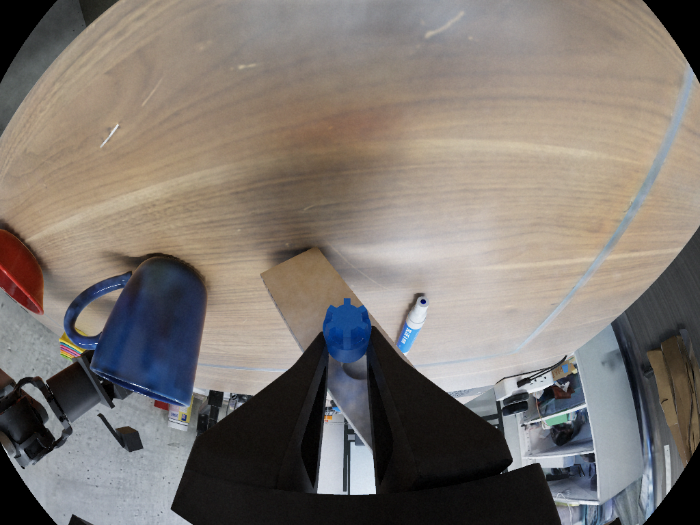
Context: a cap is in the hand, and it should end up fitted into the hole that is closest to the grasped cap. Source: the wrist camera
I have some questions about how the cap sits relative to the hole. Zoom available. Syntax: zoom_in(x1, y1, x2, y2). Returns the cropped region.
zoom_in(270, 300, 390, 420)
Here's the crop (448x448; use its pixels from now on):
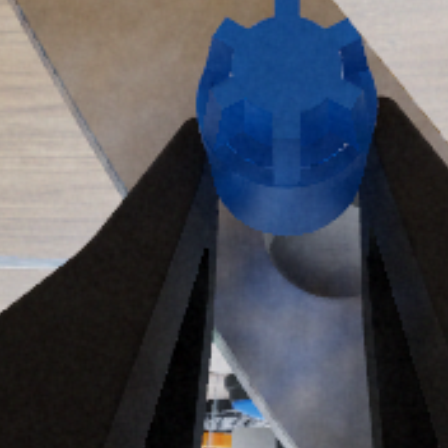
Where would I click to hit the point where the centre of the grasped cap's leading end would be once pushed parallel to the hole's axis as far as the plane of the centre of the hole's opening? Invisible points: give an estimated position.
[289, 217]
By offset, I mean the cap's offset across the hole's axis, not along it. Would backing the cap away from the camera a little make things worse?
Yes
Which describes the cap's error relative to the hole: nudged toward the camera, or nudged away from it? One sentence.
It's nudged away from the camera.
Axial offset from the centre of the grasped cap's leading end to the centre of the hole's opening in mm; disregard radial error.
20 mm
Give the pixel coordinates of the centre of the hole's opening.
[336, 228]
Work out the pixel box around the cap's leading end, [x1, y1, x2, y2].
[210, 93, 363, 237]
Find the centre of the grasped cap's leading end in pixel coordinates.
[287, 163]
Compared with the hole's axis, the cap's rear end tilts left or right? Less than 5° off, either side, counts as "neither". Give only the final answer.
neither
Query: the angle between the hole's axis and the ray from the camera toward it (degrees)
18°
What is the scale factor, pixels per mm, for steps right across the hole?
7.5
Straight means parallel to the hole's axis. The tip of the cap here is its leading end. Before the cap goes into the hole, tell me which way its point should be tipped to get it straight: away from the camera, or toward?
Toward
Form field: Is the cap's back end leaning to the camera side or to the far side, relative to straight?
The back end leans 3° to the camera side.
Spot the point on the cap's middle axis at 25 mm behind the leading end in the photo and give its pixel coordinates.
[286, 78]
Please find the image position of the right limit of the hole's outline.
[409, 229]
